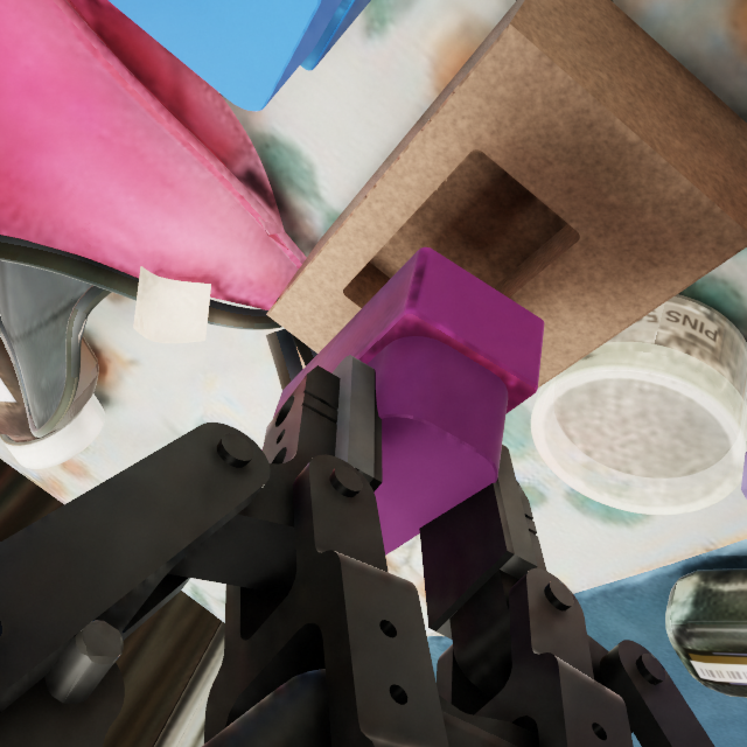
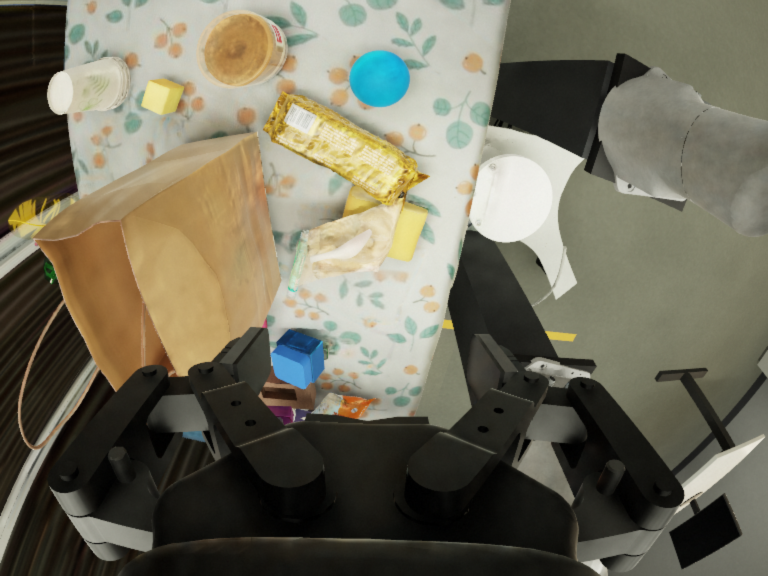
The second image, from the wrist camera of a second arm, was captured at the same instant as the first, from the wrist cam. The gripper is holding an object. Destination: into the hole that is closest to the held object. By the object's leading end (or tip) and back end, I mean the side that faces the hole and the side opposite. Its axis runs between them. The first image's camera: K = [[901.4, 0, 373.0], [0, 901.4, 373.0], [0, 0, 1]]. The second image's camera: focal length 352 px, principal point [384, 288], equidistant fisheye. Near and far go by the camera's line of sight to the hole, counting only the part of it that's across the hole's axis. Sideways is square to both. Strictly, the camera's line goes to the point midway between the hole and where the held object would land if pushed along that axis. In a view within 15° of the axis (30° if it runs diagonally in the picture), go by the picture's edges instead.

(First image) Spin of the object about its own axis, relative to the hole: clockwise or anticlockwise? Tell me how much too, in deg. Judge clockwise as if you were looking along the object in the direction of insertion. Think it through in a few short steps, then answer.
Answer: Across its leading end, its midline runs from [343, 326] to [458, 393]
Matched to the hole, that would run from [343, 326] to [458, 393]
So it's rolled about 0°
Answer: 0 degrees

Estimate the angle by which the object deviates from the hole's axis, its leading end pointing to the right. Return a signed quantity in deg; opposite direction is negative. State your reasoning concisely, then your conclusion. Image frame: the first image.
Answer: Leading end at [402, 360]
20 mm back along its center line: [385, 429]
If it were straight, that would be at [369, 423]
The difference has a component of 17.7 px to the right
At about 4.74 px/mm, that's 17.7 / 4.74 = 3.7 mm
Its back end leans asin(3.7 / 20) = 11° that way, so its leading end points to the left
Answer: -11

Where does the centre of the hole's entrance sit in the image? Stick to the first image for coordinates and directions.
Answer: [450, 267]

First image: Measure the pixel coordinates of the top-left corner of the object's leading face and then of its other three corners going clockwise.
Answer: [424, 242], [548, 322], [385, 451], [279, 393]

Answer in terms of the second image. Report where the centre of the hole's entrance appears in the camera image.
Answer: [278, 393]

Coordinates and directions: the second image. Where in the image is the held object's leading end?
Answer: [274, 409]

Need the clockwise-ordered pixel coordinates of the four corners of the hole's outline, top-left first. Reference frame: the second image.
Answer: [259, 386], [294, 389], [297, 400], [263, 397]

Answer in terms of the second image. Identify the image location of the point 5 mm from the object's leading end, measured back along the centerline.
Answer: [274, 412]

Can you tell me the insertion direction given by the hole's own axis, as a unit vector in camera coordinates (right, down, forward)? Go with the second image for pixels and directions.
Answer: [0.00, -0.56, 0.83]

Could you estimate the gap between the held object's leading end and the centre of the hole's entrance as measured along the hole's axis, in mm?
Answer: 35.6 mm

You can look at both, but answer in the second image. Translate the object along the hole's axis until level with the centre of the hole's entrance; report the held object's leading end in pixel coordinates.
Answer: [278, 393]

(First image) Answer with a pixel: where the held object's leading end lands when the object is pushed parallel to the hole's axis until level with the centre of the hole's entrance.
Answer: [452, 267]

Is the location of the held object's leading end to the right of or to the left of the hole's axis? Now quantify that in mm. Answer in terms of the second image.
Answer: right, 0.3 mm

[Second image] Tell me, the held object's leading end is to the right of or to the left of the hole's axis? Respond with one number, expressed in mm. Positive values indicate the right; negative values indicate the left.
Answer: 0.3
